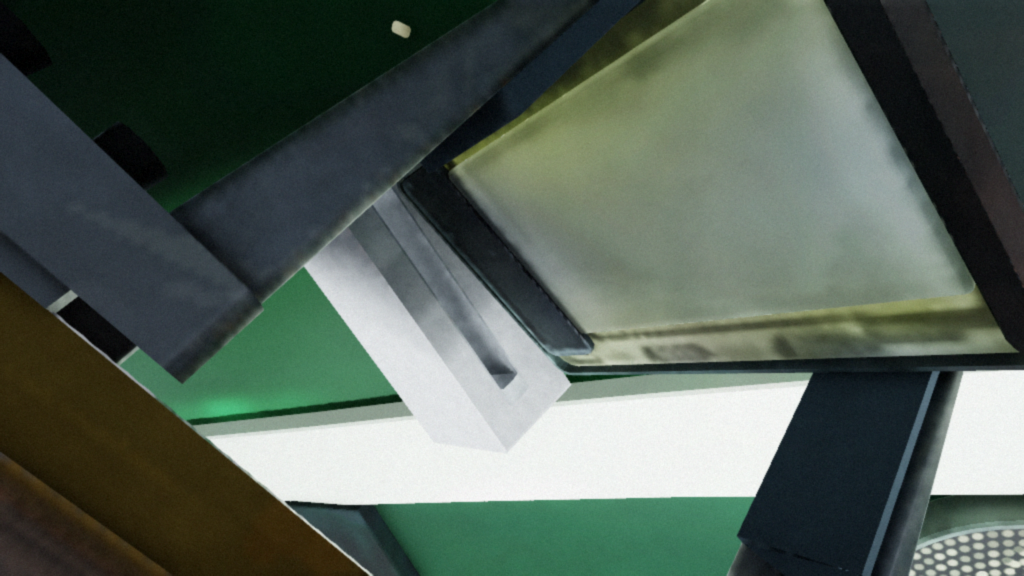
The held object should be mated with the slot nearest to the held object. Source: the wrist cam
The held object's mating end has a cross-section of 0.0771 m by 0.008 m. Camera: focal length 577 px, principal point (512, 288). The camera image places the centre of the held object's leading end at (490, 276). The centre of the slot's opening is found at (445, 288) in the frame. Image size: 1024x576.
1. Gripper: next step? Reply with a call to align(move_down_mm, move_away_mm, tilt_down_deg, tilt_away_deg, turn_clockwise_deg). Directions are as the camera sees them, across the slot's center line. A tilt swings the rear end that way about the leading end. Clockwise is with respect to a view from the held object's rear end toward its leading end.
align(-1.4, -1.1, -2, 0, 10)
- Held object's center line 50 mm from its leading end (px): (608, 242)
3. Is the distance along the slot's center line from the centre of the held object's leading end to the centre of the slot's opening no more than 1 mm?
No
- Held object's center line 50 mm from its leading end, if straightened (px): (604, 235)
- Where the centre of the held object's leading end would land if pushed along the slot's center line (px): (449, 291)
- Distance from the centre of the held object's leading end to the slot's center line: 0.002 m
